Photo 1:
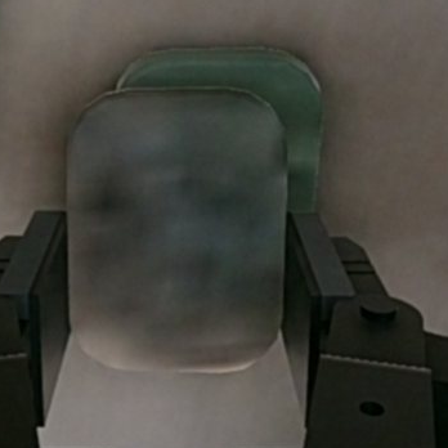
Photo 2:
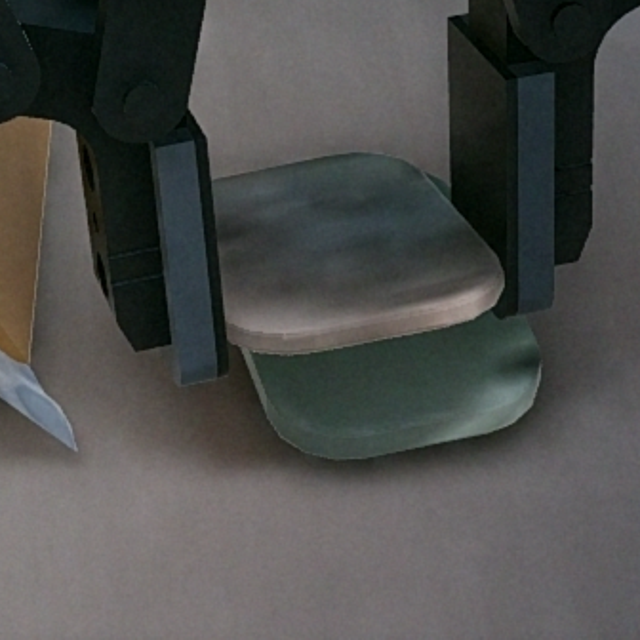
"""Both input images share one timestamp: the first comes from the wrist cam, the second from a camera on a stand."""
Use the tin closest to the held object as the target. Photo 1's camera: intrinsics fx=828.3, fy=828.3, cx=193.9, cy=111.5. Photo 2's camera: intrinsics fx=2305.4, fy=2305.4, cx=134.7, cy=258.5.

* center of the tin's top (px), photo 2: (368, 290)
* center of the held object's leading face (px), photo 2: (325, 259)
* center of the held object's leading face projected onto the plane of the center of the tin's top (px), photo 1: (177, 196)
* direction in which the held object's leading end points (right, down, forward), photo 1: [-0.01, -0.19, 0.98]
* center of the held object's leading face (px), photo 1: (175, 229)
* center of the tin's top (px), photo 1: (214, 185)
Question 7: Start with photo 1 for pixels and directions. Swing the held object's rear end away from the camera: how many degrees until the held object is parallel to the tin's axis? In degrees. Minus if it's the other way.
+17
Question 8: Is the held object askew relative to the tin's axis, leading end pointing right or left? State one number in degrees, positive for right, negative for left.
-1
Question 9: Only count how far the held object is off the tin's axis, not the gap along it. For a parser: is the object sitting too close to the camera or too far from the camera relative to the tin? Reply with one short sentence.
It is too far from the camera.
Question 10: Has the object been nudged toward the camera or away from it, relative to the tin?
Away from it
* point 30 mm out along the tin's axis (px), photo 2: (372, 130)
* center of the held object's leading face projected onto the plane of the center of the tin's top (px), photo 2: (325, 313)
